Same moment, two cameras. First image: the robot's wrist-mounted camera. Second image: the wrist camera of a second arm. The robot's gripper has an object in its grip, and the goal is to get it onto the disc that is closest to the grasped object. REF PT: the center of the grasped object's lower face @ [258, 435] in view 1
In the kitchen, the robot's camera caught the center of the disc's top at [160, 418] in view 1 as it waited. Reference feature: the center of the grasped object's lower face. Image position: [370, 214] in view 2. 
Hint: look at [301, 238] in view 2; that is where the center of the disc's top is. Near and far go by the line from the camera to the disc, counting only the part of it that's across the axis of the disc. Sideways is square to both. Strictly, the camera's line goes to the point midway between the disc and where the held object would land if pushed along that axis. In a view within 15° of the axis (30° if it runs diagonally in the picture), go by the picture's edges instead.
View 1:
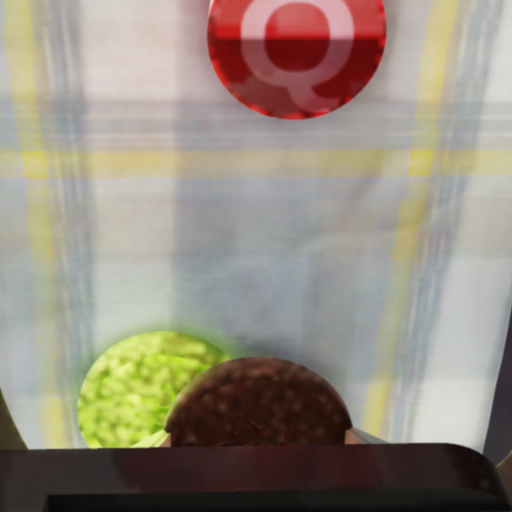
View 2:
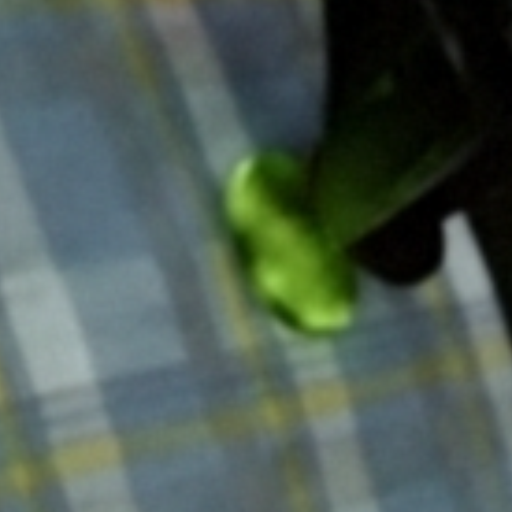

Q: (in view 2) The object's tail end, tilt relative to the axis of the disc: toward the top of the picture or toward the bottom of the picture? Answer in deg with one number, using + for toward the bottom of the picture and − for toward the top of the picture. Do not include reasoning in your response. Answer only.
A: -13.3
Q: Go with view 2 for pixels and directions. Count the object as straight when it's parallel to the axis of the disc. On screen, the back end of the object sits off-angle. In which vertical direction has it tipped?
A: Up
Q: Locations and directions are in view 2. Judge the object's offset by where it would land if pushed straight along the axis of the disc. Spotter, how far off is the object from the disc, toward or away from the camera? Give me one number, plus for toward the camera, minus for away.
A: -25.1 mm
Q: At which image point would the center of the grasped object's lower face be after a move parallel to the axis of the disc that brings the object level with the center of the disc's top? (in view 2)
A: [353, 223]
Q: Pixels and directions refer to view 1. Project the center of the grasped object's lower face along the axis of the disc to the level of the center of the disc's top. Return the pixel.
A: [256, 411]
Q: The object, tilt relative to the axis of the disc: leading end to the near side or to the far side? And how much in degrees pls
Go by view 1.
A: 13.3 deg to the far side
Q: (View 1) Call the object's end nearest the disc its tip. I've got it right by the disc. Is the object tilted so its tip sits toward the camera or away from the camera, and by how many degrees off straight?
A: Tip away from the camera, 13.3°
